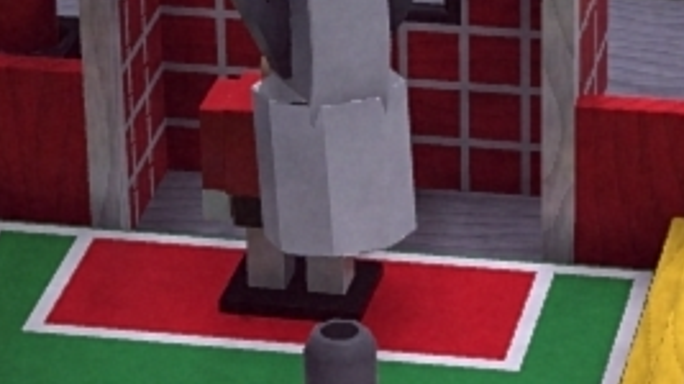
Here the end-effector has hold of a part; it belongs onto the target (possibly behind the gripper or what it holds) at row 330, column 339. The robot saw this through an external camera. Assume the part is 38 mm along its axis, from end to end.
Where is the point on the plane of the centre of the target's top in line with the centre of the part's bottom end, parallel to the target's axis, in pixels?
(342, 333)
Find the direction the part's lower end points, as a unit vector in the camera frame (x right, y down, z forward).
[0.06, 0.93, 0.35]
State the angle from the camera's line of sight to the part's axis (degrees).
71°
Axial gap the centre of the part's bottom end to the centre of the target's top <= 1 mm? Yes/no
no
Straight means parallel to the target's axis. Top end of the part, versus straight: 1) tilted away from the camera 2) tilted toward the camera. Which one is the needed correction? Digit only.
2
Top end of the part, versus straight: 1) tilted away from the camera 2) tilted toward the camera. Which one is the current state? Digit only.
1
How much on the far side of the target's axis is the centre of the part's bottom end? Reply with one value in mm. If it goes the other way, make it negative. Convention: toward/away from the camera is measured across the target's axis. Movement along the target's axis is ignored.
-1
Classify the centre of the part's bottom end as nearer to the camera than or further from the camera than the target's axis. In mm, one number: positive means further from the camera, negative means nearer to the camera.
-1
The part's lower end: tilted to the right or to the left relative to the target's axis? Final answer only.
right
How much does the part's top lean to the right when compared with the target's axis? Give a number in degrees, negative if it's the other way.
-3
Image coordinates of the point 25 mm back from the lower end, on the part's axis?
(323, 21)
